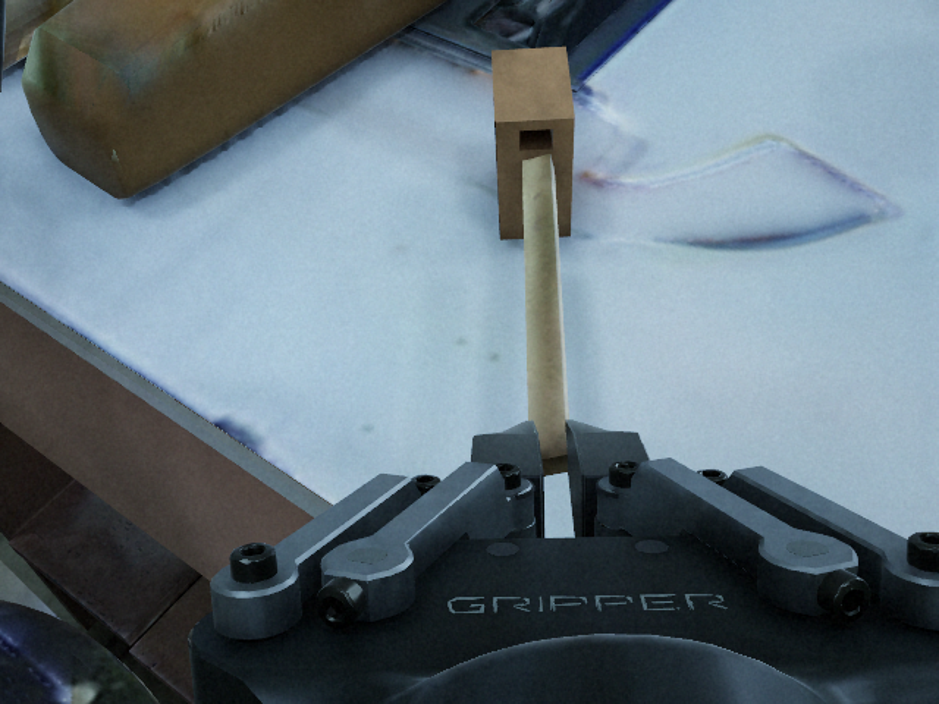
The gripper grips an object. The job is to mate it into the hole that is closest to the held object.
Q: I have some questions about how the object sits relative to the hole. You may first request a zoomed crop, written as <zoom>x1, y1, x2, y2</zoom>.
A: <zoom>430, 50, 600, 220</zoom>
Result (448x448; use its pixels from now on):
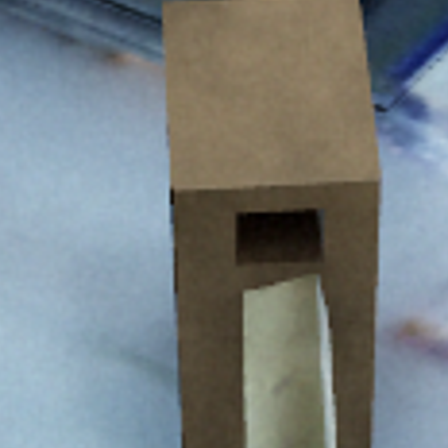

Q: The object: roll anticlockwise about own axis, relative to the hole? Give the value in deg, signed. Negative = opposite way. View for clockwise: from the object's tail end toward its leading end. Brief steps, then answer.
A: Across its leading end, its midline runs from (248,313) to (323,294)
Matched to the hole, that would run from (246,305) to (324,302)
So it's rolled about 15° anticlockwise
Final answer: +15

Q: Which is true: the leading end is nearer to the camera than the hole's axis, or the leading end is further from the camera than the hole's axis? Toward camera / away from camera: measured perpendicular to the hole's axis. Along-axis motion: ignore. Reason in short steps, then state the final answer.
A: Leading end at (285,304), hole at (280,237)
Gap along the axis ≈ 8.7 mm
Pushed straight in, it lands at (281,253)
Its miss has a component of 16.1 px further from the camera
Scale that way ≈ 6.88 px/mm
Offset = 16.1 / 6.88 = 2.3 mm
Final answer: further

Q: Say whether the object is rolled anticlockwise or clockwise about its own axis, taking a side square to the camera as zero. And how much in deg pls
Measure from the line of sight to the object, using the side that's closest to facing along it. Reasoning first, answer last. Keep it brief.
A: Across its leading end, its midline runs from (248,313) to (323,294)
Square to the camera, that would run from (246,306) to (324,301)
So it's rolled about 13° anticlockwise
Final answer: 13° anticlockwise

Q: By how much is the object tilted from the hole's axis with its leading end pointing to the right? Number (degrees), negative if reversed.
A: +1

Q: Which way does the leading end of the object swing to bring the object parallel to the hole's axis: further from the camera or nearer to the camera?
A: nearer

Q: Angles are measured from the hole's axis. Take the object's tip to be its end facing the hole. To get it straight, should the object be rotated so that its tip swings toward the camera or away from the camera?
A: Toward the camera
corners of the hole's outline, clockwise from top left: (234,213), (325,208), (325,260), (235,265)
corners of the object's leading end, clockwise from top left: (241,292), (316,273), (329,315), (255,334)
